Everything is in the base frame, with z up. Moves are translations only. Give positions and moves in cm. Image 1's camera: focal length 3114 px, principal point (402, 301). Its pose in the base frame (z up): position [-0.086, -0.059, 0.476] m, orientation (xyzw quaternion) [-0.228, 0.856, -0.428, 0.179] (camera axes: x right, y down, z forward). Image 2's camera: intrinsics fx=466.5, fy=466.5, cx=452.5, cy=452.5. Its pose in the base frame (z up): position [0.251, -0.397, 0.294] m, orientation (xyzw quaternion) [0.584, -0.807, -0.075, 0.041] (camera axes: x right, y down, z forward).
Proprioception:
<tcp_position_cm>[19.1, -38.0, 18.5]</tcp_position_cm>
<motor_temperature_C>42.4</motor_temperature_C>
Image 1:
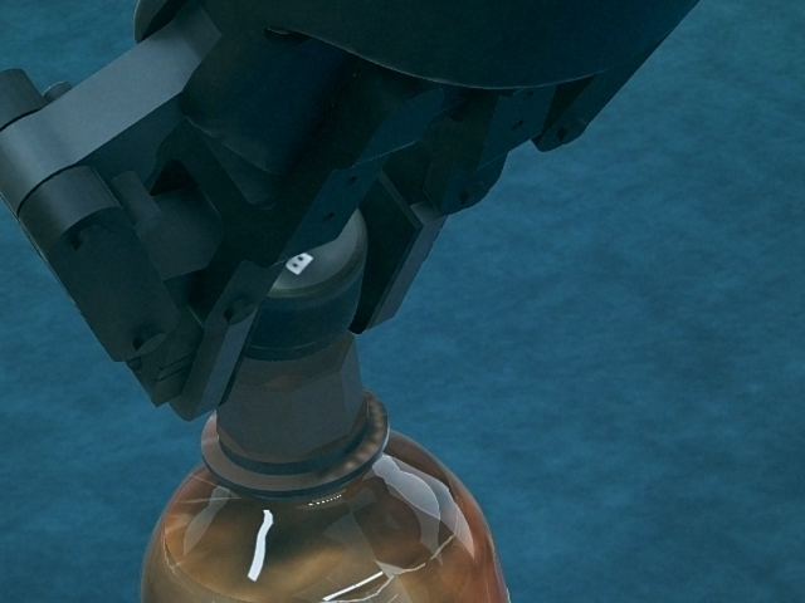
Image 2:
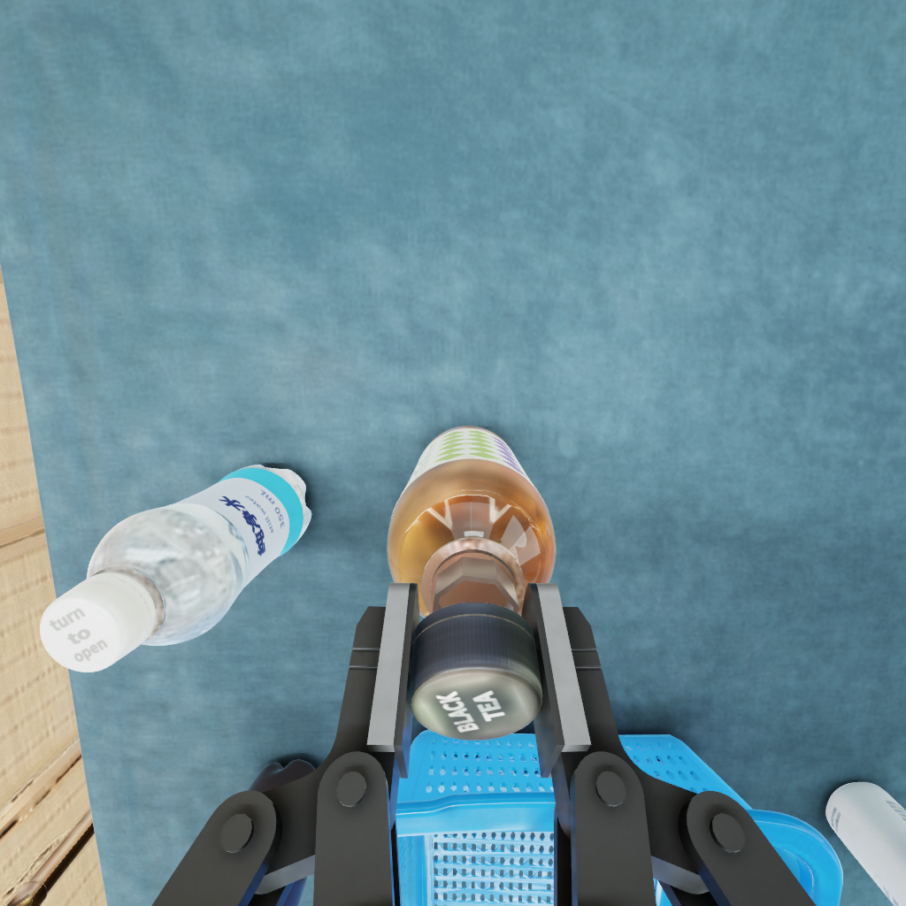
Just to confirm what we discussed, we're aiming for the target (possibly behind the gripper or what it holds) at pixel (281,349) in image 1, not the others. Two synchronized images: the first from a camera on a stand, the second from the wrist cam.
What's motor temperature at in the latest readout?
42.4 C

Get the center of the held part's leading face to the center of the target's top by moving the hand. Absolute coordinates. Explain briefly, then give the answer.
Now at [19.1, -38.0, 18.5]
Move by [0.0, -0.1, -1.3]
x: 19.1 + 0.0 = 19.1
y: -38.0 - 0.1 = -38.1
z: 18.5 - 1.3 = 17.2
So: [19.1, -38.1, 17.2]
